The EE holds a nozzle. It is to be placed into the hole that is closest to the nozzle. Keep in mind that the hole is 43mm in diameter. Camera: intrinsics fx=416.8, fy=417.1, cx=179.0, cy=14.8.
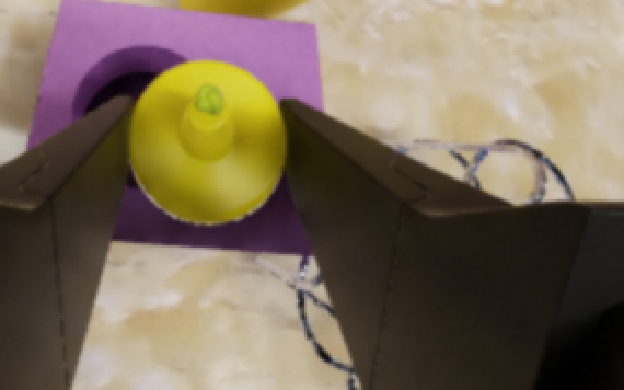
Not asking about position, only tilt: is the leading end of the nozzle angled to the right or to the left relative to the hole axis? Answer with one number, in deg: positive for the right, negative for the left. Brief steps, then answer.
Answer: Leading end at (206, 144)
30 mm back along its center line: (207, 118)
If it were straight, that would be at (229, 116)
The difference has a component of 21.3 px to the left
At about 4.82 px/mm, that's 21.3 / 4.82 = 4.4 mm
Its back end leans asin(4.4 / 30) = 8° that way, so its leading end points to the right
Answer: 8

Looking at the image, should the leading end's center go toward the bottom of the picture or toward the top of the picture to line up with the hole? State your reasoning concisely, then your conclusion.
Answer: Leading end at (206, 144), hole at (144, 111)
Gap along the axis ≈ 11.0 mm
Pushed straight in, it lands at (200, 151)
Its miss has a component of 39.6 px toward the bottom of the picture
Scale that way ≈ 3.43 px/mm
Offset = 39.6 / 3.43 = 11.5 mm
Answer: Up

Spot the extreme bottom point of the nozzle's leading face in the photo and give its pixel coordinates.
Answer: (208, 225)

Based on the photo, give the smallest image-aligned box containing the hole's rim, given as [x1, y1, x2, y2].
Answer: [71, 45, 215, 188]

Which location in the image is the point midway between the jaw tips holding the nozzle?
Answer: (197, 117)

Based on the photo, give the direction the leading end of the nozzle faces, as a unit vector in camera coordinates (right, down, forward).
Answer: [0.05, 0.45, 0.89]

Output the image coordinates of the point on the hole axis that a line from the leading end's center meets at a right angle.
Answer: (145, 100)

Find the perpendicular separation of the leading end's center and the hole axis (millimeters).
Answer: 20.4
